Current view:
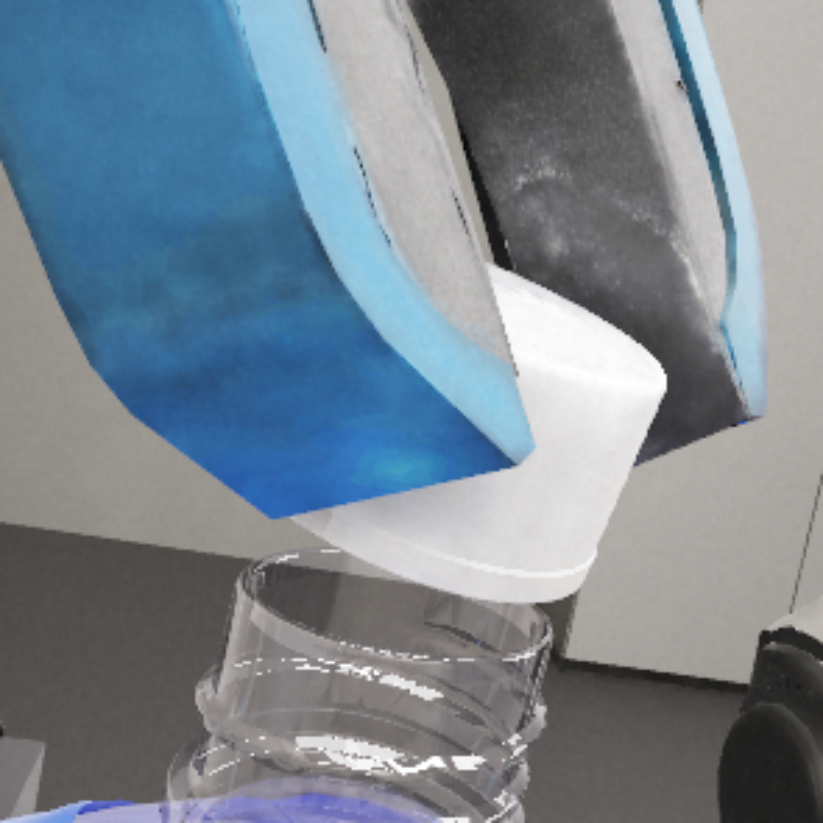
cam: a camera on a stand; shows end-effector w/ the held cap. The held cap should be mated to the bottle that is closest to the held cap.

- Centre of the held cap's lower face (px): x=410, y=496
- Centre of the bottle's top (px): x=398, y=595
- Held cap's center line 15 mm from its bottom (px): x=465, y=371
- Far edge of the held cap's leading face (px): x=425, y=439
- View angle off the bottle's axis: 71°
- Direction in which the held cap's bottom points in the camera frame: [-0.40, 0.89, 0.21]
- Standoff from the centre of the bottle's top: 10.0 mm
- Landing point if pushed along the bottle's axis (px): x=393, y=586
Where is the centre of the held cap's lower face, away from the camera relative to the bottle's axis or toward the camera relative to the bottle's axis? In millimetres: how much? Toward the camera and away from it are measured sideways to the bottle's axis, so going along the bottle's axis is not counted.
2.7 mm away
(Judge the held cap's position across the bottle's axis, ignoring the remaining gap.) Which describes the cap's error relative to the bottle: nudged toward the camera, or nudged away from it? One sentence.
It's nudged away from the camera.
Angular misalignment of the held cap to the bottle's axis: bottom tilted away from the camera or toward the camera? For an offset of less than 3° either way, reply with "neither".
Away
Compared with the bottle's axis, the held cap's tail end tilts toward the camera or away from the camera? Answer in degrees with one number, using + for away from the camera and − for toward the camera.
-6
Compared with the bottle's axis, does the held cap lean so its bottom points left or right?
Left
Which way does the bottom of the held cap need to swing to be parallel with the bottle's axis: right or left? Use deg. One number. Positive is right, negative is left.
12
